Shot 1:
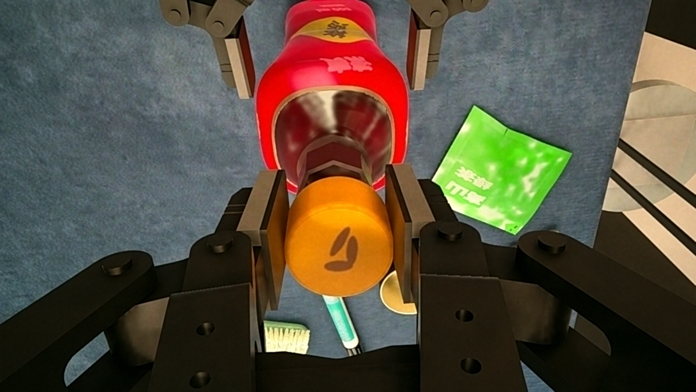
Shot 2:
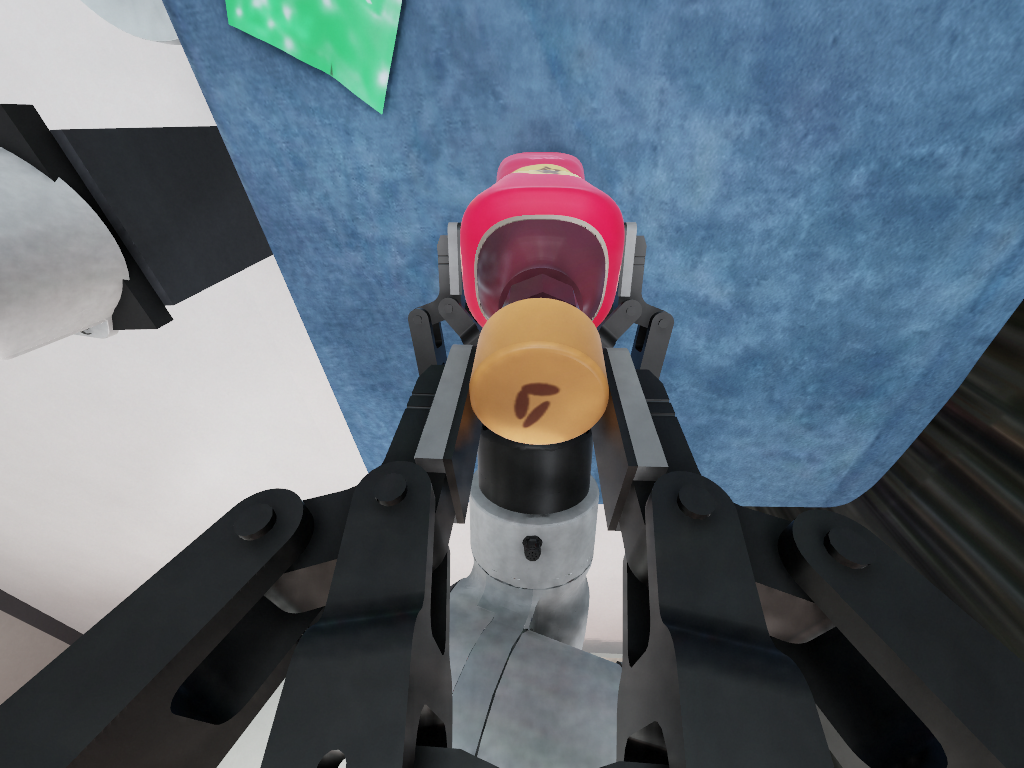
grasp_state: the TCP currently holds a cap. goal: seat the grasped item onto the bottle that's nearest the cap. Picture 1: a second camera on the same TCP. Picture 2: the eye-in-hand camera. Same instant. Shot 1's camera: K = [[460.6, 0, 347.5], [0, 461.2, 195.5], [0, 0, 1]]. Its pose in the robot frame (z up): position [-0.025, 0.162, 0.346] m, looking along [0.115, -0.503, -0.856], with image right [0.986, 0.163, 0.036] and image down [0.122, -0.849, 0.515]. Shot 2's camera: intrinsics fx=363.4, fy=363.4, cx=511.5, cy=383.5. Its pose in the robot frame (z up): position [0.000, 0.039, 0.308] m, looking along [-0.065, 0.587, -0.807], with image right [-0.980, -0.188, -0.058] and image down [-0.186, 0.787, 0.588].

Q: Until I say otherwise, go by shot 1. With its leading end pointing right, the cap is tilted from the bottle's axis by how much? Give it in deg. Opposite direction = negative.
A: 0
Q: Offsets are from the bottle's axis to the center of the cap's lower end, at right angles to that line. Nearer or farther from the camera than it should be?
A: farther
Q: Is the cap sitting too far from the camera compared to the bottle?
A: Yes
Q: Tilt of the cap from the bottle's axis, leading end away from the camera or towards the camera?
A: away
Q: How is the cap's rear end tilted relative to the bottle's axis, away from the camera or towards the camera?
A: towards
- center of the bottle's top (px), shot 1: (335, 195)
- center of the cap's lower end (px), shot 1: (338, 222)
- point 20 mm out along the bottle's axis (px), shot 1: (336, 230)
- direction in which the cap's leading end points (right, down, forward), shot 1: [-0.04, -0.43, 0.90]
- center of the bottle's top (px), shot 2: (540, 335)
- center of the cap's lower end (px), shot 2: (538, 352)
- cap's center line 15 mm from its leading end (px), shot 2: (537, 393)
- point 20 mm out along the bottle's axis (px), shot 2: (541, 375)
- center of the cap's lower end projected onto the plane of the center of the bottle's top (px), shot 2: (538, 328)
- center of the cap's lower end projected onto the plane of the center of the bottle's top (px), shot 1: (337, 200)
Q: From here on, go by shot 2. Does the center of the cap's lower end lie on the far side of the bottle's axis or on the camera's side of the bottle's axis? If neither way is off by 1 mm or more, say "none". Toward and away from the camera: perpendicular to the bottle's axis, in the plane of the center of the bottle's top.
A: camera's side
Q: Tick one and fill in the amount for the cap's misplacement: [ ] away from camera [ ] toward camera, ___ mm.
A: Toward camera, 2.1 mm
